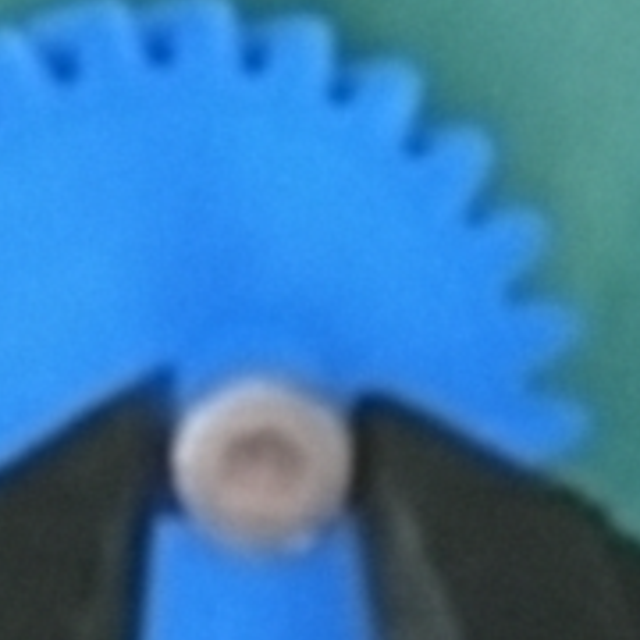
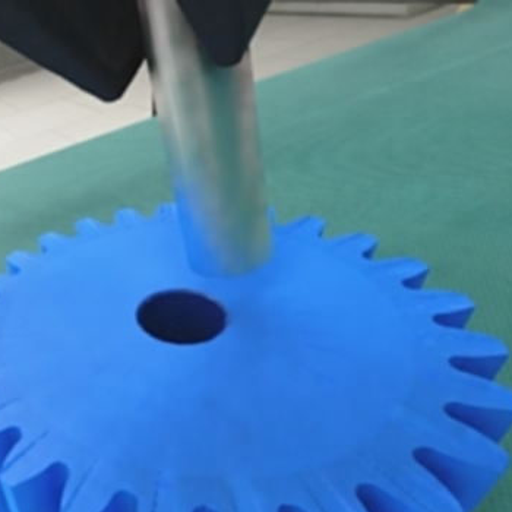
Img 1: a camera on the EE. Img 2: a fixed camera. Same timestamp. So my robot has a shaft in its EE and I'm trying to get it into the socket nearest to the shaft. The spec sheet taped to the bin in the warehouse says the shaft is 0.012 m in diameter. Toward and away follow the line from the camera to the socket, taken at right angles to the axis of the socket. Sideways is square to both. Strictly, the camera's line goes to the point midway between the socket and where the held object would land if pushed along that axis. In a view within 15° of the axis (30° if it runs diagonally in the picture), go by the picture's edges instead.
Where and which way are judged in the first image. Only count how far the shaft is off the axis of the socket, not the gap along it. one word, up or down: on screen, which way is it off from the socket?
up
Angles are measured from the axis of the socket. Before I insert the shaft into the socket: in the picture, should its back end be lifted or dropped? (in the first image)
Lifted
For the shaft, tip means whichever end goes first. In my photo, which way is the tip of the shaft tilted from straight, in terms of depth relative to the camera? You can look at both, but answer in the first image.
Away from the camera
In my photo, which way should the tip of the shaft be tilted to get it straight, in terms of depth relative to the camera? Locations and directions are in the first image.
Toward the camera
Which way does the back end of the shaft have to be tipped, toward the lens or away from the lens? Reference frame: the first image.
Away from the lens
